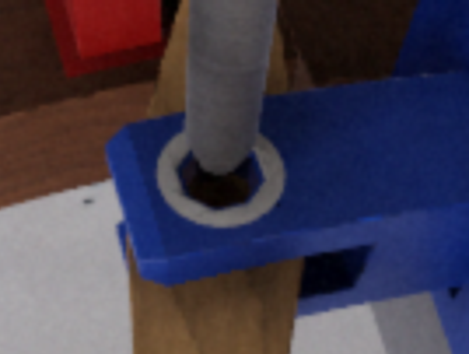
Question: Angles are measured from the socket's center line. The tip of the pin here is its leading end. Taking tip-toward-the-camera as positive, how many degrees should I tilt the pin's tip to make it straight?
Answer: -4 degrees
